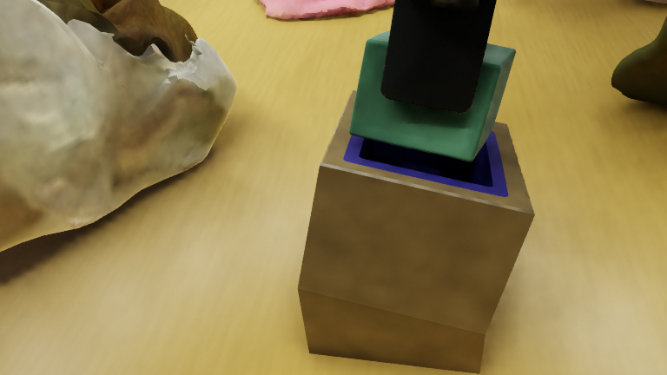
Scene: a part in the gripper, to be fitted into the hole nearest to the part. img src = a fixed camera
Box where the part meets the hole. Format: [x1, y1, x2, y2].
[280, 10, 520, 250]
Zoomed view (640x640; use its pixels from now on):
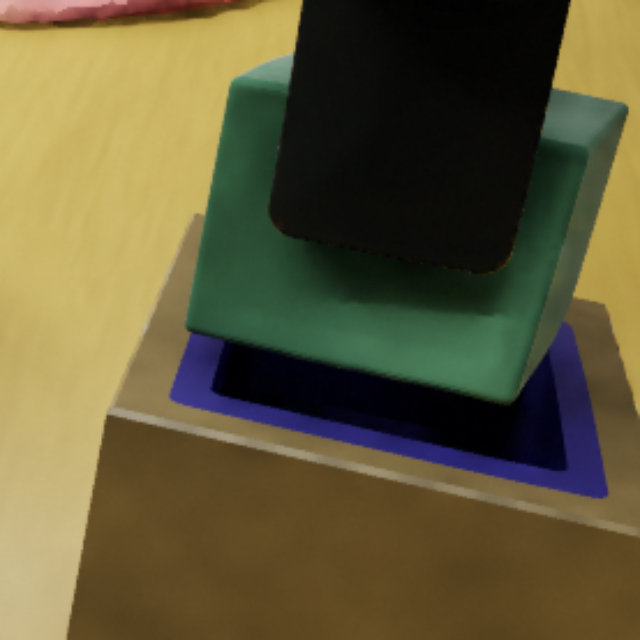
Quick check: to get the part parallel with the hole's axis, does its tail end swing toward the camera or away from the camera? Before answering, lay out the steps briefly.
Leading end at (384, 330)
10 mm back along its center line: (404, 239)
If it were straight, that would be at (408, 242)
The difference has a component of 2.0 px away from the camera
At about 3.11 px/mm, that's 2.0 / 3.11 = 0.6 mm
Its tail end leans asin(0.6 / 10) = 3° that way, so its leading end points toward the camera
Final answer: toward
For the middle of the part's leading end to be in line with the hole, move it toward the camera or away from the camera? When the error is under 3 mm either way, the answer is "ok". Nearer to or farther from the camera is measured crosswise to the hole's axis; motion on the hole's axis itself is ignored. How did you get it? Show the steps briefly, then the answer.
Leading end at (384, 330), hole at (393, 357)
Gap along the axis ≈ 3.0 mm
Pushed straight in, it lands at (377, 355)
Its miss has a component of 2.0 px toward the camera
Scale that way ≈ 3.62 px/mm
Offset = 2.0 / 3.62 = 0.6 mm
Final answer: ok
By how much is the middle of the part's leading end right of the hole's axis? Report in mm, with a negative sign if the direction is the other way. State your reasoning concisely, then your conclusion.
Leading end at (384, 330), hole at (393, 357)
Gap along the axis ≈ 3.0 mm
Pushed straight in, it lands at (377, 355)
Its miss has a component of 15.6 px left
Scale that way ≈ 9.41 px/mm
Offset = 15.6 / 9.41 = 1.7 mm
Final answer: -1.7
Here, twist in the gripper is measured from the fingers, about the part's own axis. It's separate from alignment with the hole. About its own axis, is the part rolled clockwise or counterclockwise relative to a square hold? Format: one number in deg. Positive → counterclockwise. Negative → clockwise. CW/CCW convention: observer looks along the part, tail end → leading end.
-8
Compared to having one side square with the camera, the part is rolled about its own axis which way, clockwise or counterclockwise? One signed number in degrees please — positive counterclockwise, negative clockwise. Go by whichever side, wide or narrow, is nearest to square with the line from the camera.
-10
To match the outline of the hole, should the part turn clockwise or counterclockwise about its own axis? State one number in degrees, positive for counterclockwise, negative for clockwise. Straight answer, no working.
14
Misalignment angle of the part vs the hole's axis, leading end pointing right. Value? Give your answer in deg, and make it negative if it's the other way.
3
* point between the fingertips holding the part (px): (402, 211)
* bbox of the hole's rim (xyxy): [209, 261, 573, 476]
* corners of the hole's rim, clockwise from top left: (248, 261), (544, 327), (573, 476), (209, 393)
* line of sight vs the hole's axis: 67 deg
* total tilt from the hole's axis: 5 deg
